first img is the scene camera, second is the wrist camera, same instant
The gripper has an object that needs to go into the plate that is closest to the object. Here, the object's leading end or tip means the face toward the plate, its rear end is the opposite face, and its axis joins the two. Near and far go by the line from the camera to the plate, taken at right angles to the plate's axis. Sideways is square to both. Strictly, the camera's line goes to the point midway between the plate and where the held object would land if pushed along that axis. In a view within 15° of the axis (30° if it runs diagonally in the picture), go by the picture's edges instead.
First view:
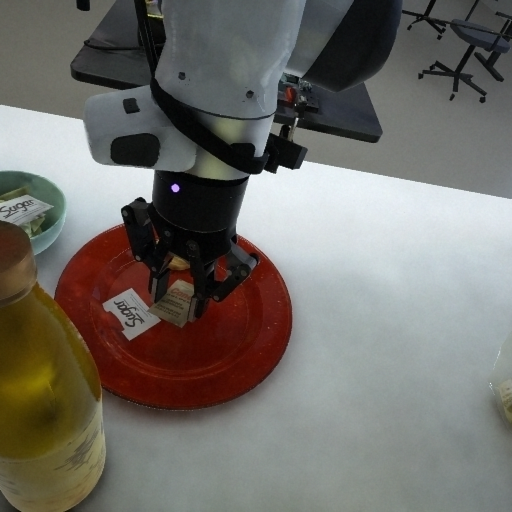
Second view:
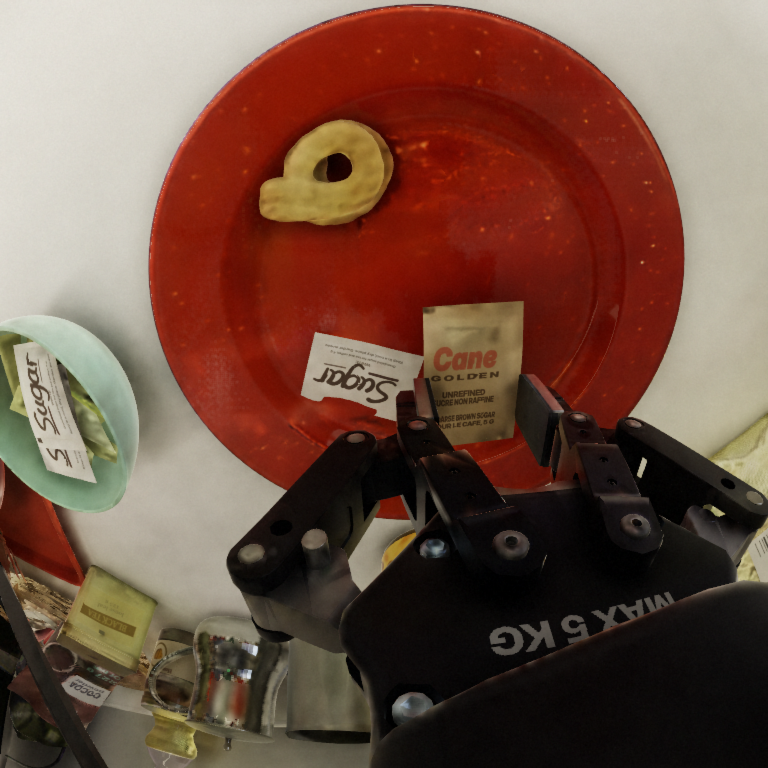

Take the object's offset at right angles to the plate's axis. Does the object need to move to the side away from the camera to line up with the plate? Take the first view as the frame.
Yes
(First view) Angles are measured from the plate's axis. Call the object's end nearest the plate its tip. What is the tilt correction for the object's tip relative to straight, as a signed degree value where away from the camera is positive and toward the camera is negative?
+8°
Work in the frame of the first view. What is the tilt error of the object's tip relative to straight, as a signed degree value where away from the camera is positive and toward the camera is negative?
-8°
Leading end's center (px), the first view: x=180, y=302
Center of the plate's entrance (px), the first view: x=180, y=296
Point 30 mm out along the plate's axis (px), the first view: x=183, y=279
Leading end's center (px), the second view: x=472, y=377
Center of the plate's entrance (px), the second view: x=440, y=314
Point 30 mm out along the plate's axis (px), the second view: x=454, y=343
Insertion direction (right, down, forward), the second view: [-0.04, -0.50, 0.86]
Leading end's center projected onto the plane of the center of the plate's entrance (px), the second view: x=462, y=355
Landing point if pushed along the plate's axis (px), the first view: x=178, y=312
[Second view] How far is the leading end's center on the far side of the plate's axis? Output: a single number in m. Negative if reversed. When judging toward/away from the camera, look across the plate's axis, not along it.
0.022
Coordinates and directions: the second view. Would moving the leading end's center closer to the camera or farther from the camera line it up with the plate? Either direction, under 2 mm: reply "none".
Closer
